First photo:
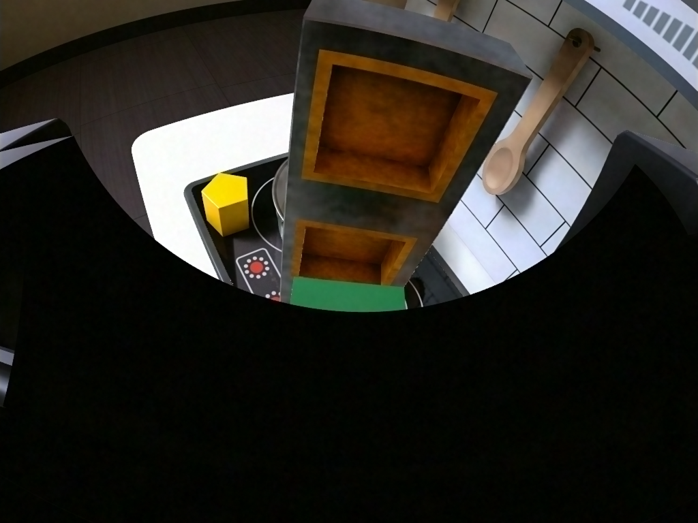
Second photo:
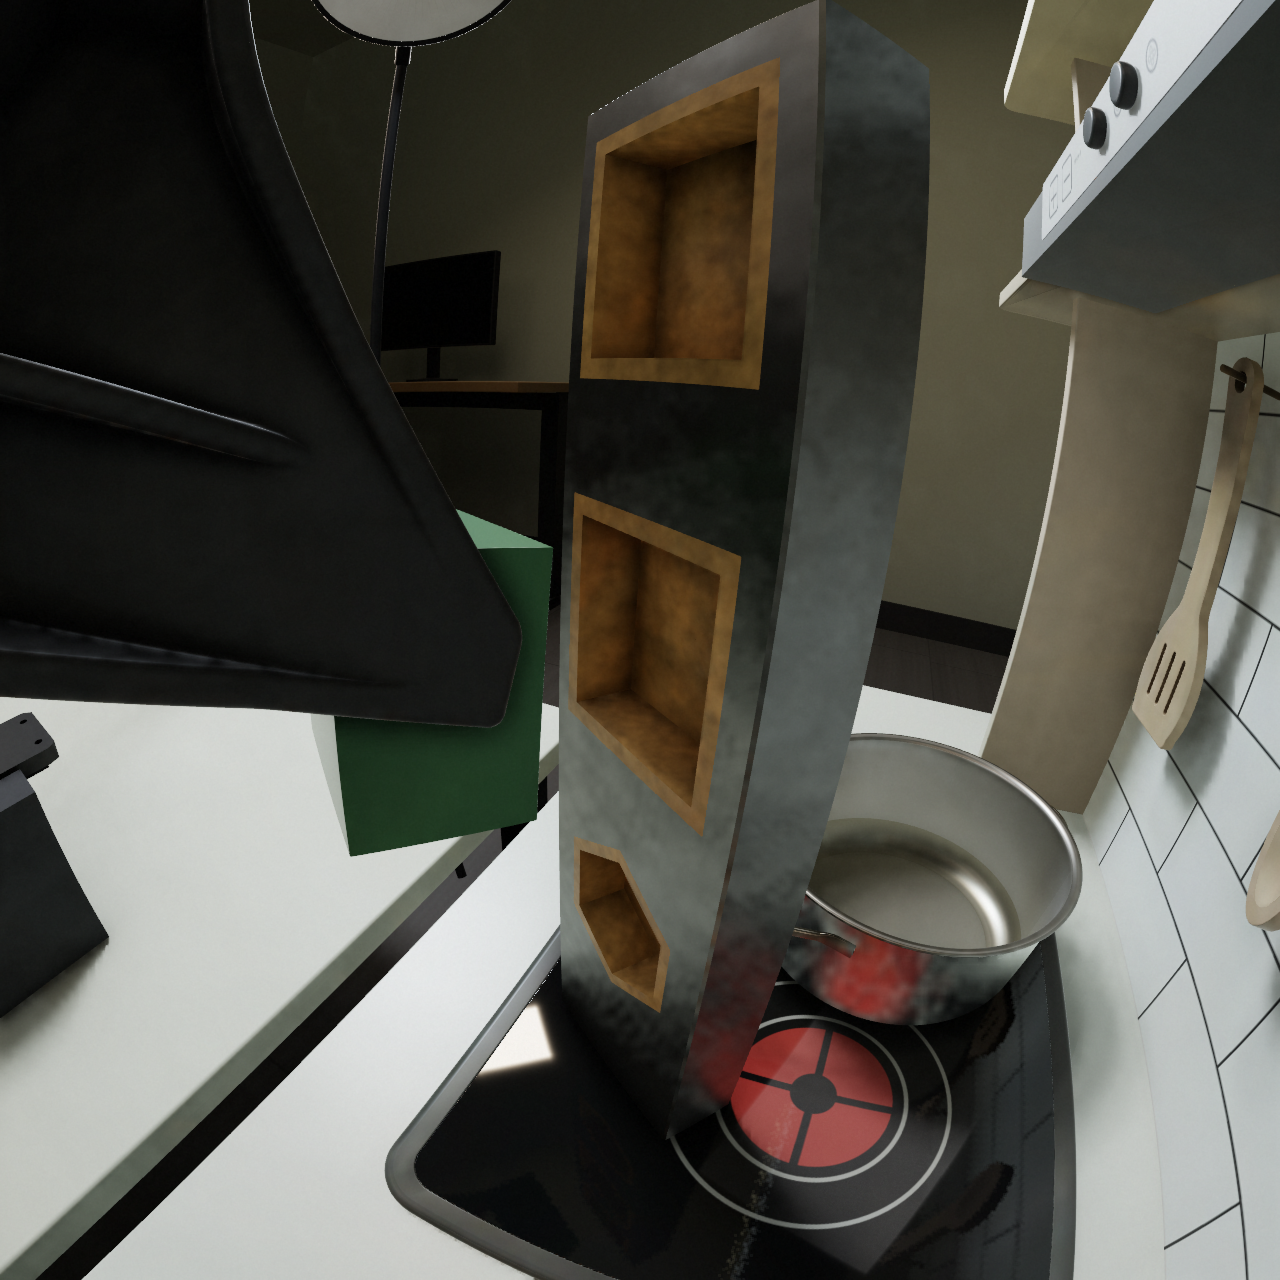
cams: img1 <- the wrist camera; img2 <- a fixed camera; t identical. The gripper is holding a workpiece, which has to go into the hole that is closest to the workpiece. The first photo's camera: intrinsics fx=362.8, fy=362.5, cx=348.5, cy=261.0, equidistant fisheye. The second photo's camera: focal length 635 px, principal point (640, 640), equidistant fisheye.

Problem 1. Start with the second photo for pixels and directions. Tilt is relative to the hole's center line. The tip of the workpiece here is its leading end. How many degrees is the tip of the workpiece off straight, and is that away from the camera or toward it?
3°, away from the camera
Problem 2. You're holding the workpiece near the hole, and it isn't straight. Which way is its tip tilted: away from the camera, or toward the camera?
away
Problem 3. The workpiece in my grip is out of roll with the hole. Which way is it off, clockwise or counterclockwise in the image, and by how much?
Counterclockwise, by 4°.
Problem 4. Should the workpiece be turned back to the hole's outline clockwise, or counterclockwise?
clockwise
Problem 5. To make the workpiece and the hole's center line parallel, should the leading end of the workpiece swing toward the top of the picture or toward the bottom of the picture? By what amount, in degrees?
5° up
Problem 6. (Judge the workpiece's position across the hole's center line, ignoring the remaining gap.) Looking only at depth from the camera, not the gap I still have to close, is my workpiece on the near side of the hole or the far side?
It's on the near side.
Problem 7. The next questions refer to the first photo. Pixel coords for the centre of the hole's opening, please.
(347, 260)
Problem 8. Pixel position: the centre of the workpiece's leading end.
(343, 309)
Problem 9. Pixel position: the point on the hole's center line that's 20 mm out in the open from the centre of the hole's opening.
(344, 302)
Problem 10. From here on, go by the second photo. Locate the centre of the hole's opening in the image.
(633, 651)
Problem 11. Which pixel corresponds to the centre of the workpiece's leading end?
(489, 648)
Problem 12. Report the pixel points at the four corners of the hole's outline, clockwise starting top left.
(582, 514), (720, 575), (691, 807), (576, 701)
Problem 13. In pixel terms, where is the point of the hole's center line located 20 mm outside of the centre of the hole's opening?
(523, 673)
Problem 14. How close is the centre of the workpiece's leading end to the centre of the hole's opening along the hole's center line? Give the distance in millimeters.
25.2 mm
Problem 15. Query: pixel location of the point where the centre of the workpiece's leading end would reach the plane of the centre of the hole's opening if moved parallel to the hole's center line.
(632, 623)
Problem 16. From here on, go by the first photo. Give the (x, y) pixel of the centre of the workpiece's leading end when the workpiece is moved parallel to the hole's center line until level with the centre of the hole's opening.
(347, 254)
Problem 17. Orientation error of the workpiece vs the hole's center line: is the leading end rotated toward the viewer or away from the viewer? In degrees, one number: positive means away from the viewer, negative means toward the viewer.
5
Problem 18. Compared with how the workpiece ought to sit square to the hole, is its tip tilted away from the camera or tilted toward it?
Away from the camera
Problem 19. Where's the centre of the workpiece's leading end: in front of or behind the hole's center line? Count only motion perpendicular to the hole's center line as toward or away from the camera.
In front
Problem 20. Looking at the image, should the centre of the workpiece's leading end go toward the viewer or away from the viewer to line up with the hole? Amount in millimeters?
4.9 mm away
